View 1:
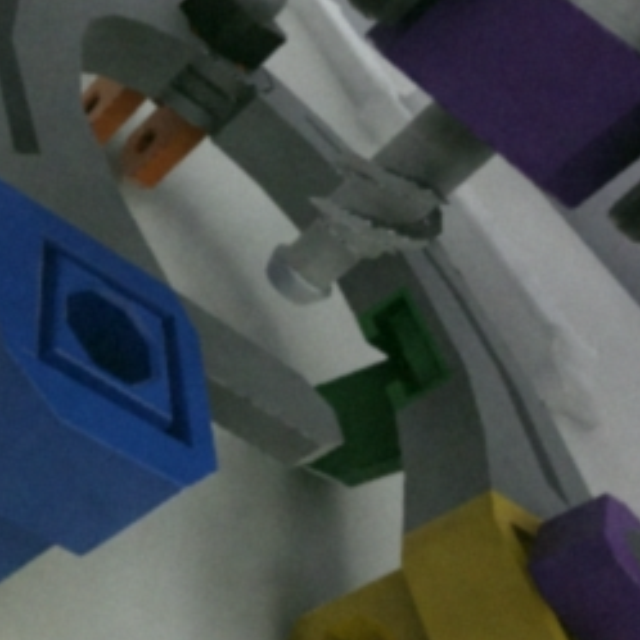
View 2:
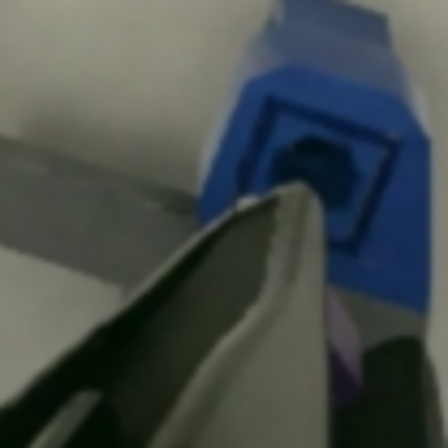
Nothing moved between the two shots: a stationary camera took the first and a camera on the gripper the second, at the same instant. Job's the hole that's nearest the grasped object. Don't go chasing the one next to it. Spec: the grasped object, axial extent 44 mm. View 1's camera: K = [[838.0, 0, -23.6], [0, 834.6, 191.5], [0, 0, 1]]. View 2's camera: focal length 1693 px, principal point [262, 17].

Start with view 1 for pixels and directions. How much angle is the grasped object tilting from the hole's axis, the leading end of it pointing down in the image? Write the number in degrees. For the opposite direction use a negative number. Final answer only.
4
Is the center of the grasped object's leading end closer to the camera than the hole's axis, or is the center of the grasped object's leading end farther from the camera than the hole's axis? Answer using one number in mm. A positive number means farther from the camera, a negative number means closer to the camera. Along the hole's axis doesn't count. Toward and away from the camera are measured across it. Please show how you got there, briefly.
View 1: leading end at [283, 288], hole at [113, 331]
View 2: leading end at [253, 212], hole at [312, 179]
Let g be the gap along the axis, d the offset away from view 1's camera, and s the offset downward in view 1
s ≈ 7.4 mm
In view 1 it looks 16.0 mm out along the axis: 0.86 g + 0.51 d - 0.02 s = 16.0
In view 2 it looks -7.7 mm across the axis (right is positive): -0.83 d - 0.56 s = -7.7
Solving: g = 16.2 mm, d = 4.3 mm
So: 4.3
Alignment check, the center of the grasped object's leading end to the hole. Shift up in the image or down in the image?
up
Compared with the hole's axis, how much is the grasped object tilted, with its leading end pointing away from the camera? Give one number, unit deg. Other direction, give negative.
-2
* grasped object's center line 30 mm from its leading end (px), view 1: [537, 61]
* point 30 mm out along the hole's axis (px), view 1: [328, 149]
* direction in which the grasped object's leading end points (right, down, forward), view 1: [-0.55, 0.70, 0.46]
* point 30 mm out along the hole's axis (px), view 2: [314, 292]
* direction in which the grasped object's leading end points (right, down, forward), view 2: [0.01, -0.44, 0.90]
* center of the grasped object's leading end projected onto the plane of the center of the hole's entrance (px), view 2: [255, 156]
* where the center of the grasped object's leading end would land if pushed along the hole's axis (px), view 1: [173, 373]
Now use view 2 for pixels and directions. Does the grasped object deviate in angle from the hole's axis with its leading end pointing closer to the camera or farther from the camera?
closer
